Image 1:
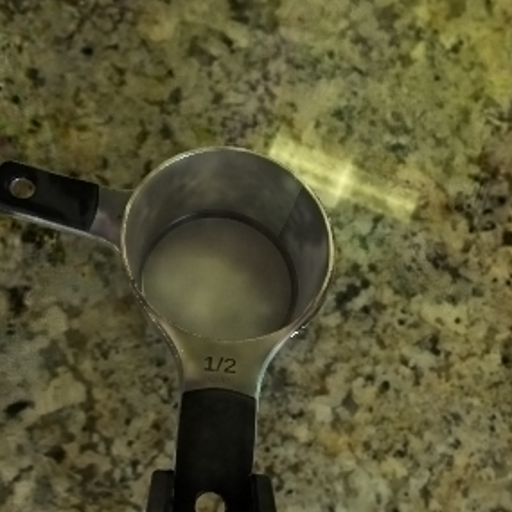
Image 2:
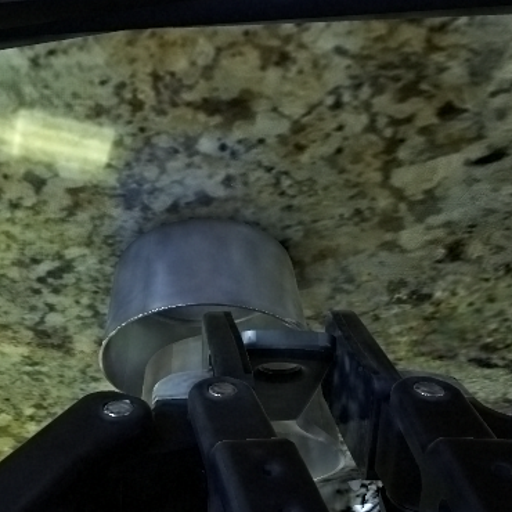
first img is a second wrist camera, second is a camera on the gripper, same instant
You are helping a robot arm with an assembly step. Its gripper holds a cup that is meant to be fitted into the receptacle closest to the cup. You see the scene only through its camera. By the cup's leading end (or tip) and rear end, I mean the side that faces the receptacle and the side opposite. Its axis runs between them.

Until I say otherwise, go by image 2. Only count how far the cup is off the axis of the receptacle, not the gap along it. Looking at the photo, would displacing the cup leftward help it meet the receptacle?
Yes

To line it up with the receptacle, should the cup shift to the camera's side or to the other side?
the other side

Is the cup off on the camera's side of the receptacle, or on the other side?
the camera's side

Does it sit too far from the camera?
No.

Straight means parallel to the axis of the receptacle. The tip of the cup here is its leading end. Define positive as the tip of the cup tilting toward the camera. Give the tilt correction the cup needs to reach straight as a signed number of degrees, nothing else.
-6

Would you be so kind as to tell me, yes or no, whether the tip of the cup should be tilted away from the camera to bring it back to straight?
Yes

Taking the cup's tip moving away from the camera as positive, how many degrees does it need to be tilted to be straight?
6°
